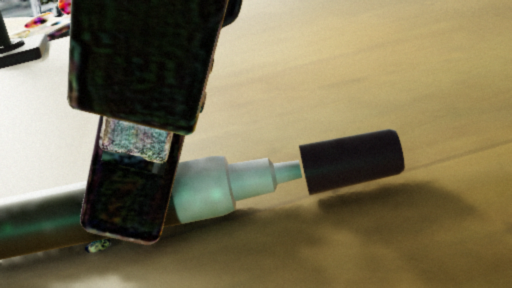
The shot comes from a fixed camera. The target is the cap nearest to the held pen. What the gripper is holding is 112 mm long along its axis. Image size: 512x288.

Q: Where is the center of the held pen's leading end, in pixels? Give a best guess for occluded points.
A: (300, 169)
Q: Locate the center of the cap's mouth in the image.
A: (304, 170)
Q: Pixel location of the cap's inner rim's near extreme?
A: (304, 170)
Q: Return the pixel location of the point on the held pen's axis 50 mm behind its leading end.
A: (127, 203)
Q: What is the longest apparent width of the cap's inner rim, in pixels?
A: 42 px
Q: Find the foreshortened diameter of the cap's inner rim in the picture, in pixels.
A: 1 px
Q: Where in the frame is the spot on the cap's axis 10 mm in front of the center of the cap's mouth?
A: (269, 177)
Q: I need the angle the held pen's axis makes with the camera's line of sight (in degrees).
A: 89 degrees
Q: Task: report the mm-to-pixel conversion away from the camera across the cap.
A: 0.1
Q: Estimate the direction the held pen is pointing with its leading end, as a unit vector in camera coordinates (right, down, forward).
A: [0.98, -0.20, -0.03]
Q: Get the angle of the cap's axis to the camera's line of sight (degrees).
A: 89 degrees
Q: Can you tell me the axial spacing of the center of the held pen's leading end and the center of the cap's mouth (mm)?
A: 1 mm
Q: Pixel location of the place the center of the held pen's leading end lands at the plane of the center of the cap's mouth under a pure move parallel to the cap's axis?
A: (303, 168)
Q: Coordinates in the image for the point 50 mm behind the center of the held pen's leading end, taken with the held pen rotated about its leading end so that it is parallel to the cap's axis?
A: (128, 205)
